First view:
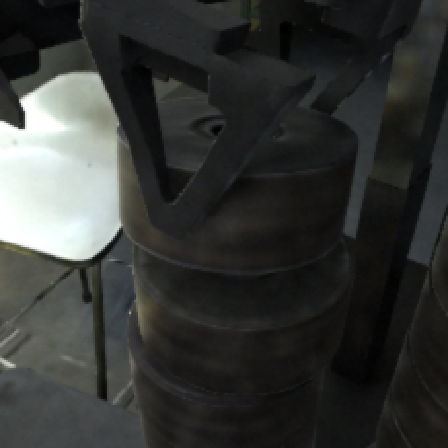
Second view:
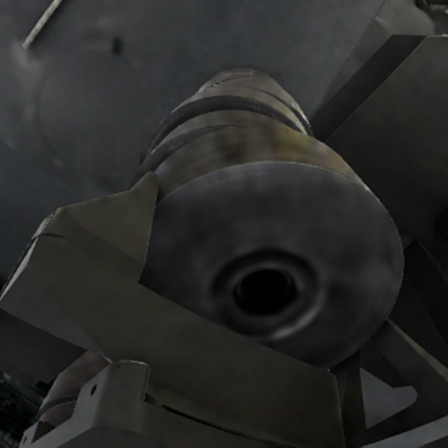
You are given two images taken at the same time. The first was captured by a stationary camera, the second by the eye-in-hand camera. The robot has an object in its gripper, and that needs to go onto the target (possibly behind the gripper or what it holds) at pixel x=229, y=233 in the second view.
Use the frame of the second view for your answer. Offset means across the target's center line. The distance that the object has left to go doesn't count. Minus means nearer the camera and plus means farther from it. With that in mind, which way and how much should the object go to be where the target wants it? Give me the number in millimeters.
+5.0 mm
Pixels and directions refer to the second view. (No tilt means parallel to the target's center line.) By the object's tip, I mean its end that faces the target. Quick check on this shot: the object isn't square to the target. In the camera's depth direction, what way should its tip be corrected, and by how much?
Away from the camera, 3°
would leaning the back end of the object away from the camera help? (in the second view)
no
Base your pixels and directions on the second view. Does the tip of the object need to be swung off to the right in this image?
Yes.
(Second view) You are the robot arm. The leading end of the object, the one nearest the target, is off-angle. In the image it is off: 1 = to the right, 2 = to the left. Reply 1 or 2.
2
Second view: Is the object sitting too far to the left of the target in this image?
No
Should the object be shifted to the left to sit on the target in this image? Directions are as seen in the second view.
Yes
